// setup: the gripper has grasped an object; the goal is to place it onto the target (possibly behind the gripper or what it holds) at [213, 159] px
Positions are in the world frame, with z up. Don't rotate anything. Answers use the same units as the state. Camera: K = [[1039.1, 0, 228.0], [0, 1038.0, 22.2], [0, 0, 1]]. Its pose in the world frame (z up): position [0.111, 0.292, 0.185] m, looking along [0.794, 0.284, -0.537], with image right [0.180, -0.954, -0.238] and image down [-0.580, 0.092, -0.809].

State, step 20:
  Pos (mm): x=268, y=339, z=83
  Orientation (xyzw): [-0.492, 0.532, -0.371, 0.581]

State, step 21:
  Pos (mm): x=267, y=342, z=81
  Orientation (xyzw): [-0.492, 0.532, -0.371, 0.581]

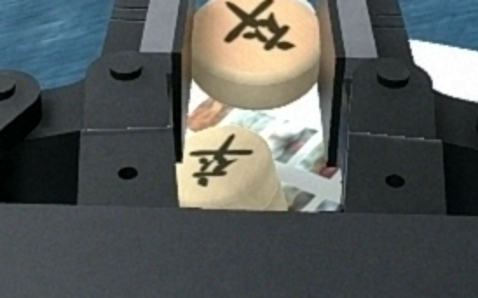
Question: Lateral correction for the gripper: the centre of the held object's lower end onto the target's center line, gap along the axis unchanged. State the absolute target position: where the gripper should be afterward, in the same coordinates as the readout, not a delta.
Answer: x=277, y=360, z=81
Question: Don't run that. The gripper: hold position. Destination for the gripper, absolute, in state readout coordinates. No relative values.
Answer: x=267, y=342, z=81
